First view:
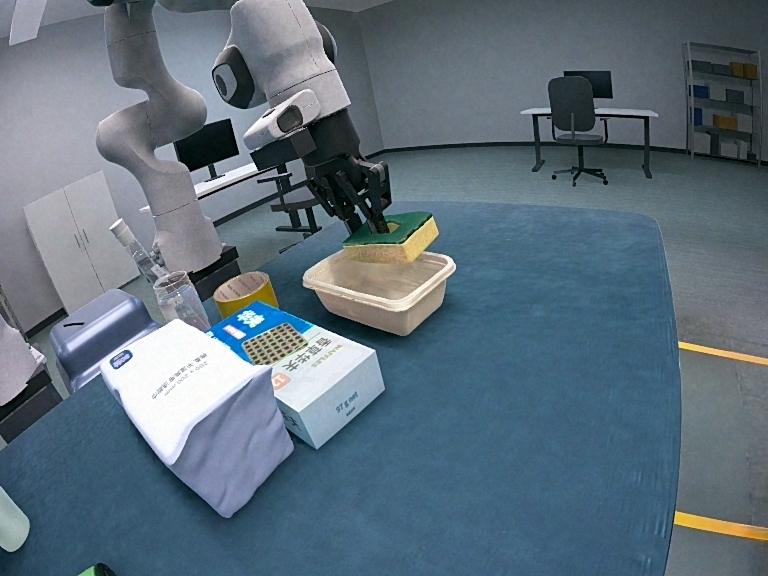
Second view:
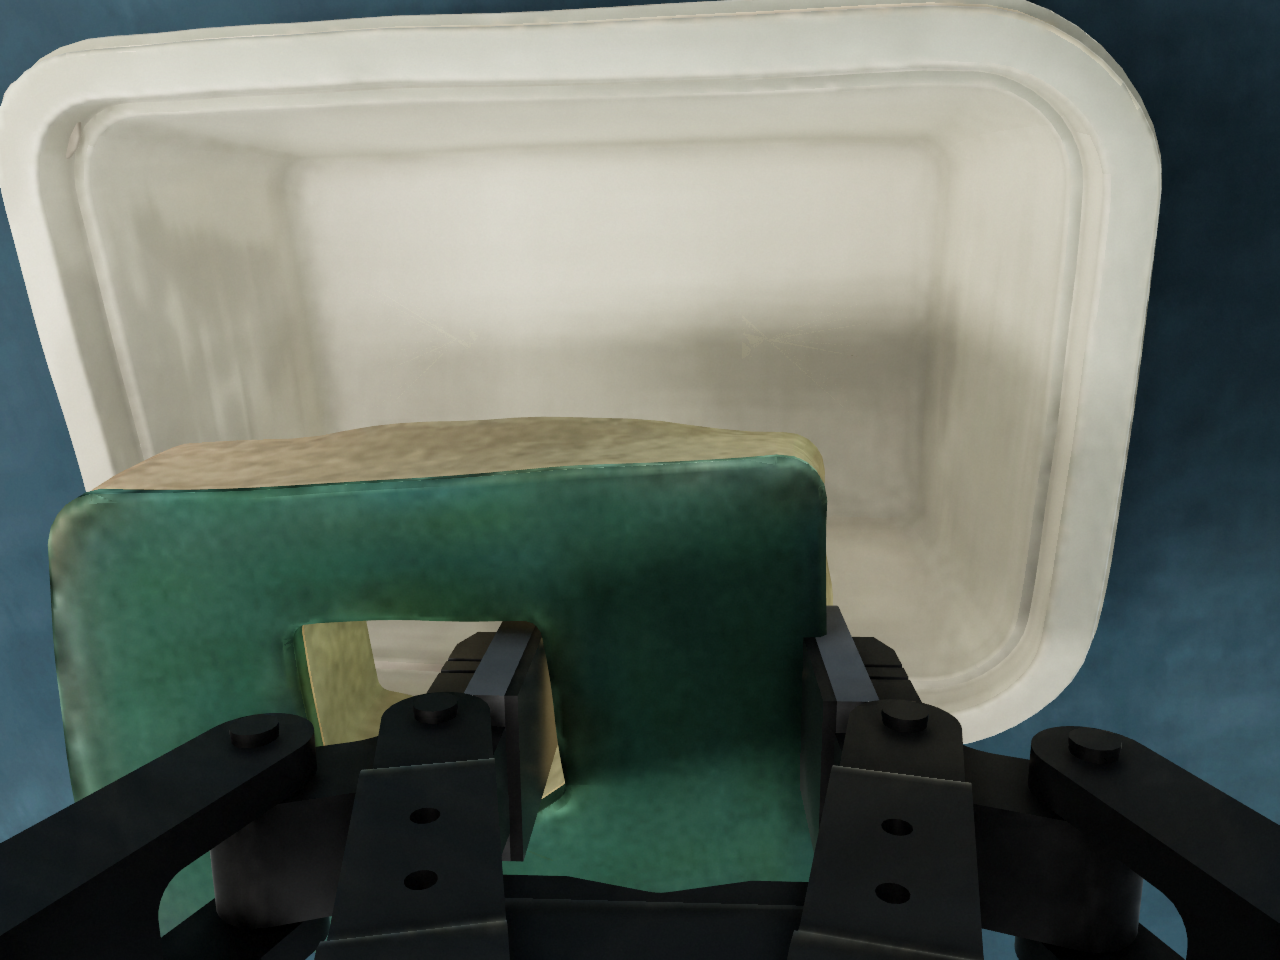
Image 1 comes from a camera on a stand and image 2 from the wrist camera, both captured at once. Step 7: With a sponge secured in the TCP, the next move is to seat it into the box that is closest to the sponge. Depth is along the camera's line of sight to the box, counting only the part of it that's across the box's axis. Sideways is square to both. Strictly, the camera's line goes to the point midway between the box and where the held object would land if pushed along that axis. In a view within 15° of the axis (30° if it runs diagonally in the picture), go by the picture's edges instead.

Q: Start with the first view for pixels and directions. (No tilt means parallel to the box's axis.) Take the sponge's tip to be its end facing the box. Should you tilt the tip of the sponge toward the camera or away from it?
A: toward

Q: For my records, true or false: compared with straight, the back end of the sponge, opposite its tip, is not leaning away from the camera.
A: True

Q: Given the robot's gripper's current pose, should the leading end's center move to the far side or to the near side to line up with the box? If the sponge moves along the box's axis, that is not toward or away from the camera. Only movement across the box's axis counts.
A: near side

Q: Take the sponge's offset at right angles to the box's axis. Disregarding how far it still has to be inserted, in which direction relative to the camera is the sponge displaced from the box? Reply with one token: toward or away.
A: away

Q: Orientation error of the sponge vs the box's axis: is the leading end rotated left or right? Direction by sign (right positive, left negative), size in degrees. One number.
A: 11.7

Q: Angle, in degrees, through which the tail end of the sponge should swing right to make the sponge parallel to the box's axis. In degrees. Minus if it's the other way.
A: 11.7

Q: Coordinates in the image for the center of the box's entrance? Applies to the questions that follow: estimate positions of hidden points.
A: x=374, y=268

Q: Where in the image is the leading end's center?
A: x=391, y=247

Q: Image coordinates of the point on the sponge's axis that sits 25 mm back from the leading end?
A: x=384, y=230

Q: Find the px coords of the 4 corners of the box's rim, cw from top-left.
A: x=301, y=276, x=357, y=244, x=453, y=259, x=398, y=303

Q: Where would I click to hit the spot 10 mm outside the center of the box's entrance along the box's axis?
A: x=372, y=261

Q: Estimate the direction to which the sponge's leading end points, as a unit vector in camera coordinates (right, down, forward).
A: [0.37, 0.78, 0.50]

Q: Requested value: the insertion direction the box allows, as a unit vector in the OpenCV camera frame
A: [0.18, 0.87, 0.46]

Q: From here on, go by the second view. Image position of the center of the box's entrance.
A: x=549, y=428

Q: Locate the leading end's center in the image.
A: x=494, y=633

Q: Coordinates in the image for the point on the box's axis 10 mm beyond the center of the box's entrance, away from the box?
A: x=535, y=450

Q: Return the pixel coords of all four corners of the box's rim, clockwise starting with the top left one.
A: x=14, y=94, x=1124, y=55, x=1031, y=729, x=165, y=678

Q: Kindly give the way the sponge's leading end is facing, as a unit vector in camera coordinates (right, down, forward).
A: [0.05, -0.21, 0.98]

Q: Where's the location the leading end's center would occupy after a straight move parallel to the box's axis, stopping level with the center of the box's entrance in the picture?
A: x=520, y=584

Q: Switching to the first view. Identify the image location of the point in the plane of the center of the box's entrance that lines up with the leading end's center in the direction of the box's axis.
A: x=393, y=259
